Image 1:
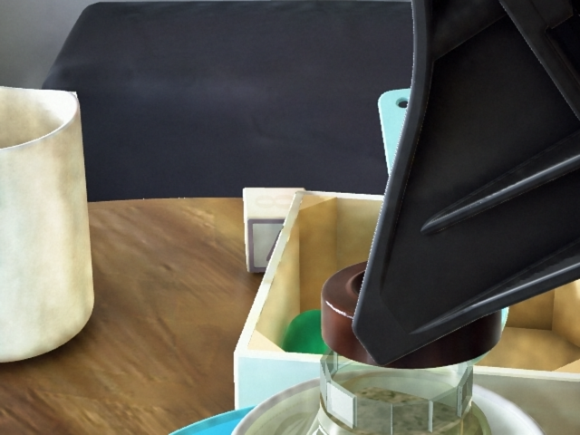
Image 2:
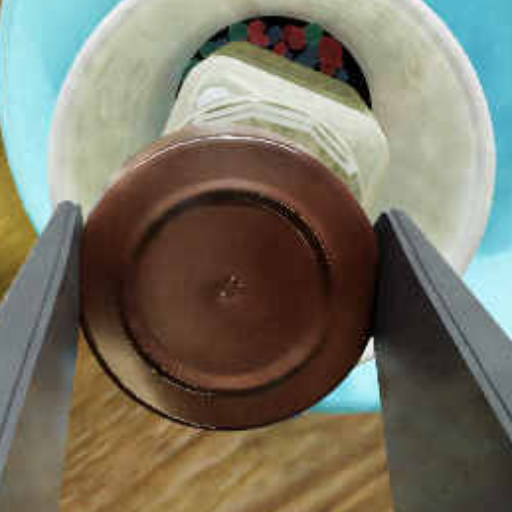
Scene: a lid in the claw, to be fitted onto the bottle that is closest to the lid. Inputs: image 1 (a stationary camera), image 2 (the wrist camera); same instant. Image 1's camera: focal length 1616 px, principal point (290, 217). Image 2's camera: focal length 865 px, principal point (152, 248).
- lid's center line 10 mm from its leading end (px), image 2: (226, 286)
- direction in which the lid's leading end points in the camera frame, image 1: [0.03, 0.94, 0.34]
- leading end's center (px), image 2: (222, 268)
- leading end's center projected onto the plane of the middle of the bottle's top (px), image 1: (410, 371)
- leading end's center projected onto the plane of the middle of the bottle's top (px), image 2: (227, 247)
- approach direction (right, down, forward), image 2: [0.15, -0.27, 0.95]
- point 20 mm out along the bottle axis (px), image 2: (243, 261)
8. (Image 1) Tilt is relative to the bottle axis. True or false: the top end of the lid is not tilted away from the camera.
False
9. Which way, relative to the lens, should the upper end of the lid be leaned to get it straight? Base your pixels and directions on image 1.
Toward the lens
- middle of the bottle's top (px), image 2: (249, 226)
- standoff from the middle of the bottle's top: 11.7 mm
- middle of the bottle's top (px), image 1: (396, 362)
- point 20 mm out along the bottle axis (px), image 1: (397, 295)
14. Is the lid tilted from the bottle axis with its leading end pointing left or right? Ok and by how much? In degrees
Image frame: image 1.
right, 1.3°
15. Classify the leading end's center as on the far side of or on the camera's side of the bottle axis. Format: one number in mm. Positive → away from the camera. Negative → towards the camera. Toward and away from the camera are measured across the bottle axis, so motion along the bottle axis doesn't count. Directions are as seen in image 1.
-3.7
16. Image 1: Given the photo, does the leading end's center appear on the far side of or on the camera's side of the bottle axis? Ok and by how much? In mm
camera's side, 3.7 mm
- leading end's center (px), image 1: (411, 331)
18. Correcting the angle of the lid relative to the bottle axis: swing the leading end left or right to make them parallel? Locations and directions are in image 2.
right
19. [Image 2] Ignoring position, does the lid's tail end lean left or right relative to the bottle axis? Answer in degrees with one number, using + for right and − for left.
7.6
